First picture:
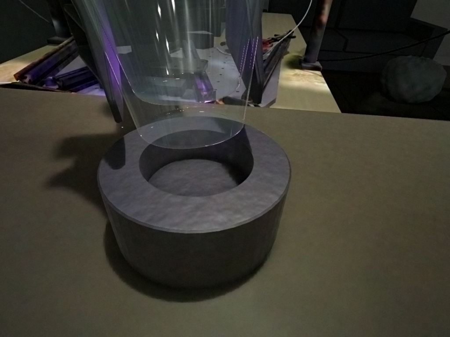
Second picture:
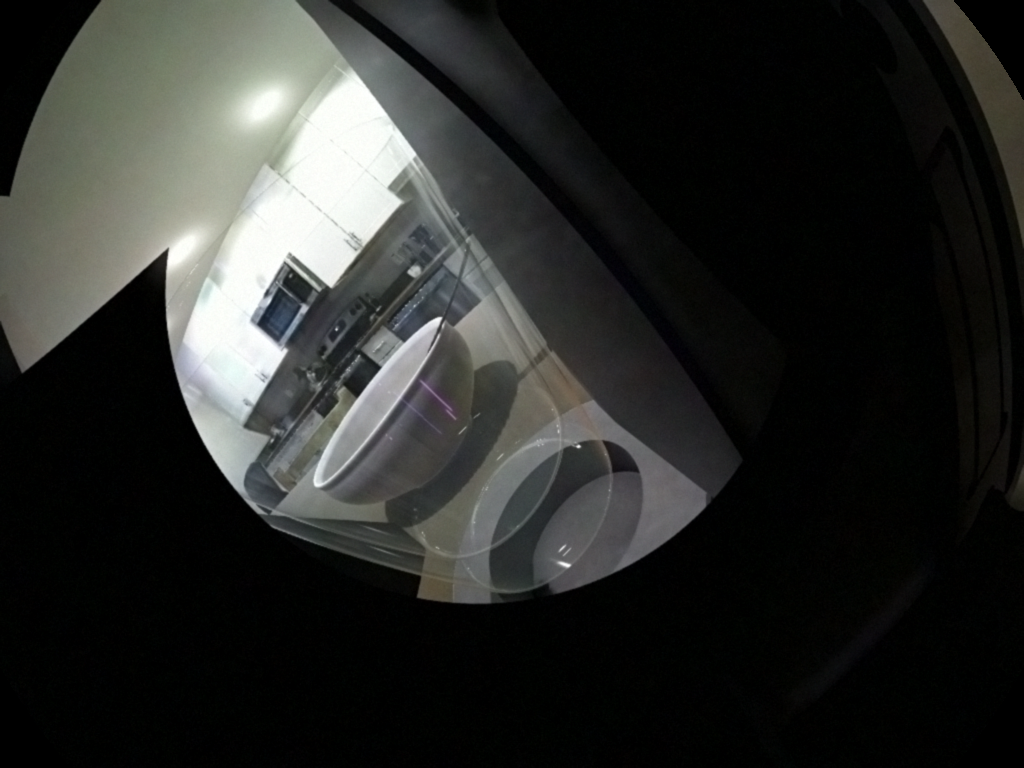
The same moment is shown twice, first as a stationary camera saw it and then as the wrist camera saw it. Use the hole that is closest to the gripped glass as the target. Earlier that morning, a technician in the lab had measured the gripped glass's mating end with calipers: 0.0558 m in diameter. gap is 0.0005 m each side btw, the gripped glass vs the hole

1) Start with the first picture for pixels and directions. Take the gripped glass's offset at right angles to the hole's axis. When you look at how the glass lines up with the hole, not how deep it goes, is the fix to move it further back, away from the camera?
No

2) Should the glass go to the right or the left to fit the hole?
It should go to the right.

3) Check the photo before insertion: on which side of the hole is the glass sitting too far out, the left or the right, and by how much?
The left, 1.9 mm

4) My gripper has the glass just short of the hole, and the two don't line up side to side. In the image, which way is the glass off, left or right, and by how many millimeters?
Left, 1.9 mm

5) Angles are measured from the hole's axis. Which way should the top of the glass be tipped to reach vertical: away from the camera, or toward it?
toward

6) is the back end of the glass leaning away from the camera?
yes

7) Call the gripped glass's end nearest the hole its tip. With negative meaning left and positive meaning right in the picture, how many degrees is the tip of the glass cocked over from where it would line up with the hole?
4°
